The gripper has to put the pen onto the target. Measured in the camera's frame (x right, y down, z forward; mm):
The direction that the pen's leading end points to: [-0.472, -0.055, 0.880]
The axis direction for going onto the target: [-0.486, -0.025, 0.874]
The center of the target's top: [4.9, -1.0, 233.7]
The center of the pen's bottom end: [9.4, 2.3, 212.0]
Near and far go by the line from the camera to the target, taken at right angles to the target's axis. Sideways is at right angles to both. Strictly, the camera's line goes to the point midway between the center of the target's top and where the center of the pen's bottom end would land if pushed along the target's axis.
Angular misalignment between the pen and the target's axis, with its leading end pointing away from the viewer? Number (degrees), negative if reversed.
+0.8

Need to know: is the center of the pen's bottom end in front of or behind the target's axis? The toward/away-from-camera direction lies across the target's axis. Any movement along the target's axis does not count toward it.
in front

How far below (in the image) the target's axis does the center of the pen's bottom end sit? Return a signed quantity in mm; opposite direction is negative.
+3

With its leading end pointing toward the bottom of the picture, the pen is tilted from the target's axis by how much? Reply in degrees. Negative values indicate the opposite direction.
-1.8
